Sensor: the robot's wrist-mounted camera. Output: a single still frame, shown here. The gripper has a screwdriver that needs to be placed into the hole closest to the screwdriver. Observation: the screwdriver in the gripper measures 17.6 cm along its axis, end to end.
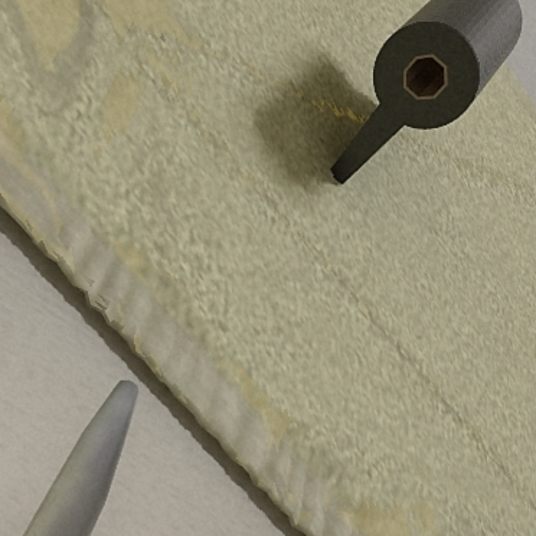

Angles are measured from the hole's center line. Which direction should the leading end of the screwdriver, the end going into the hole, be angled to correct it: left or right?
right
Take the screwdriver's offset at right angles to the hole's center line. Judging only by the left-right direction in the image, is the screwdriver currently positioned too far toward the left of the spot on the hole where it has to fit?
No
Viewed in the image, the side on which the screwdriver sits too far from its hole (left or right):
Right
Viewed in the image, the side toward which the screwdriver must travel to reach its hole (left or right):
Left
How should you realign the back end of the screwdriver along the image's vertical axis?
Tilt it up
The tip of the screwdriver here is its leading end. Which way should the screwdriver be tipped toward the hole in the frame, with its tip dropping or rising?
dropping
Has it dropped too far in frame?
No
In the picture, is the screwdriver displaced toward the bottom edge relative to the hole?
No
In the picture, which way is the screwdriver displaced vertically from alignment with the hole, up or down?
Up
